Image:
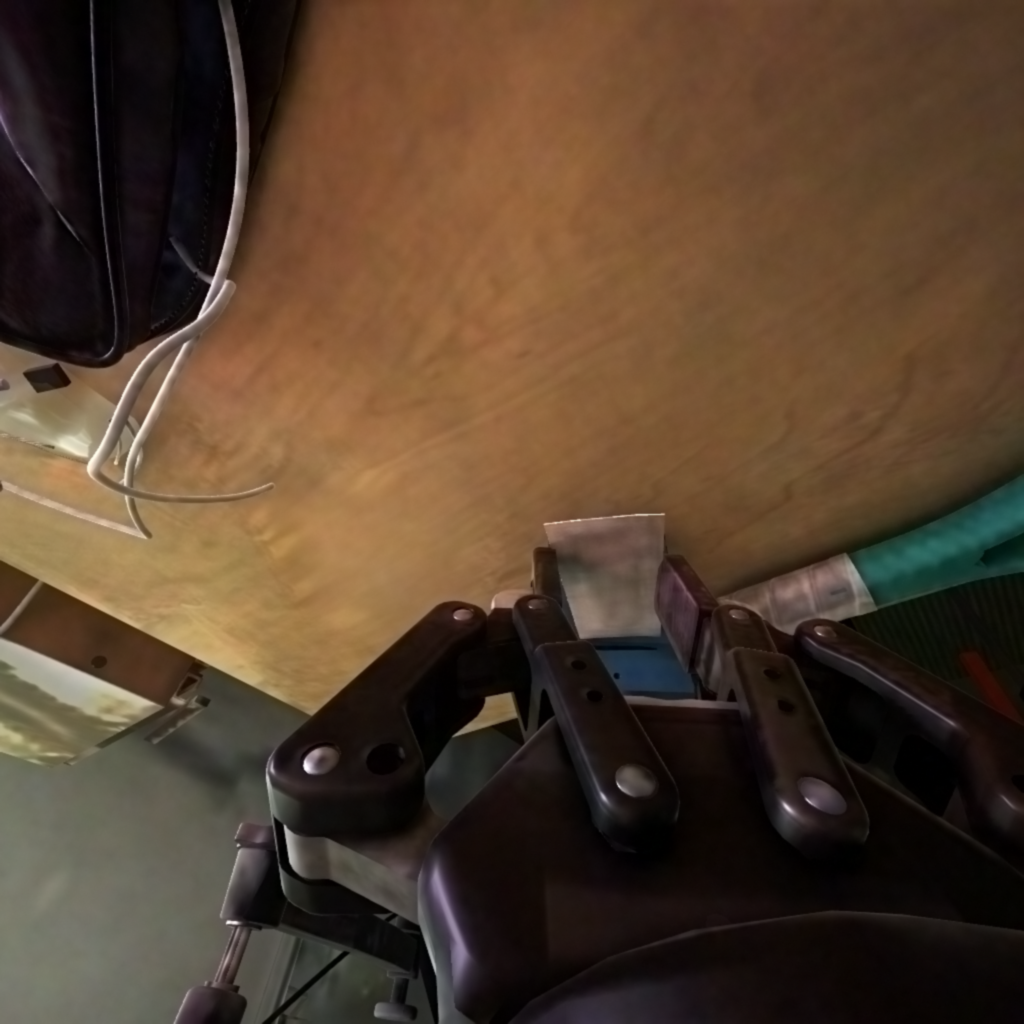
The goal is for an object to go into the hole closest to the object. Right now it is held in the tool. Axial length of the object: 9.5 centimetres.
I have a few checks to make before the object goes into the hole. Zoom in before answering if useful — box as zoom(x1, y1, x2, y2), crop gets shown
zoom(470, 390, 810, 730)
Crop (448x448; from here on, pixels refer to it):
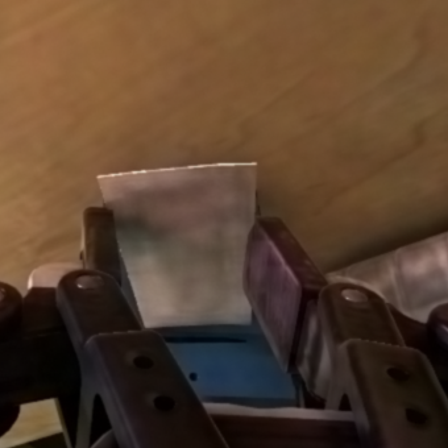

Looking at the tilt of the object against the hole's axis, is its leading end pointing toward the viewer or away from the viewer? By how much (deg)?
14° away

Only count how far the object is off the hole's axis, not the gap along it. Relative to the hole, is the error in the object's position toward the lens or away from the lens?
Away from the lens

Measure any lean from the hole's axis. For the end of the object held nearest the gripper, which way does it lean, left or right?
left

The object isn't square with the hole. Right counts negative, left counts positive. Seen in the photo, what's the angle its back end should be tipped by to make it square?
-5°

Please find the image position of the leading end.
[197, 325]

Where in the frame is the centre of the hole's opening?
[191, 340]

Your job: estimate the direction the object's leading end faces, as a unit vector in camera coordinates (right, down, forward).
[0.23, 0.57, 0.79]

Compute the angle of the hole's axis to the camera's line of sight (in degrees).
33

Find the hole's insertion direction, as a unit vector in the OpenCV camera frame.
[0.10, 0.75, 0.66]

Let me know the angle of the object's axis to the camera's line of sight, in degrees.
21

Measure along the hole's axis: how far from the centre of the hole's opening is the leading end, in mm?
4 mm

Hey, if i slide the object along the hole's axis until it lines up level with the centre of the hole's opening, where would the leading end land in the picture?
[196, 332]
